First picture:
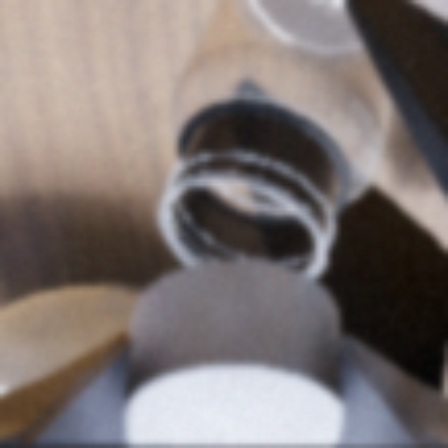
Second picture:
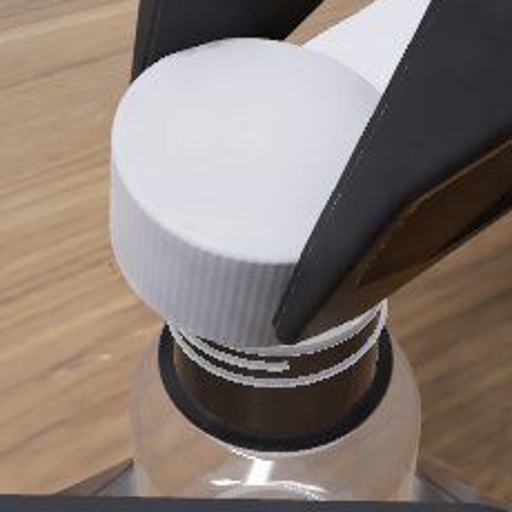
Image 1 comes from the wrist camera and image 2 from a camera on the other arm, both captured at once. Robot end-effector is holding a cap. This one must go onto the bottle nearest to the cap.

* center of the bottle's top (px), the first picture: (240, 240)
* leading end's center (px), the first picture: (240, 319)
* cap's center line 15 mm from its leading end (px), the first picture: (239, 408)
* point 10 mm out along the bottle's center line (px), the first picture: (225, 288)
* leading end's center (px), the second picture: (247, 230)
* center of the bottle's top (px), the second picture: (276, 261)
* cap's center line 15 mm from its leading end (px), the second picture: (260, 155)
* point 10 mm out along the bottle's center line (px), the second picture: (276, 206)
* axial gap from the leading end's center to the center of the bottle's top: 11.0 mm
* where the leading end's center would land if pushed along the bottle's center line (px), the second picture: (248, 291)
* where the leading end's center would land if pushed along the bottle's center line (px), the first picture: (255, 266)

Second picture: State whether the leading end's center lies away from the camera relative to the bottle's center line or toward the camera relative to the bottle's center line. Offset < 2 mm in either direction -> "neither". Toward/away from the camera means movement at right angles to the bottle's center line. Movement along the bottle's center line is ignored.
toward

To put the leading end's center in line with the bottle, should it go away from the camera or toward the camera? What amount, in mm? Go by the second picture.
away, 6.3 mm

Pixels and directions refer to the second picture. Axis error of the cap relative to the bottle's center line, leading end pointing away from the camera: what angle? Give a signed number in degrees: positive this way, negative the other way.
13.1
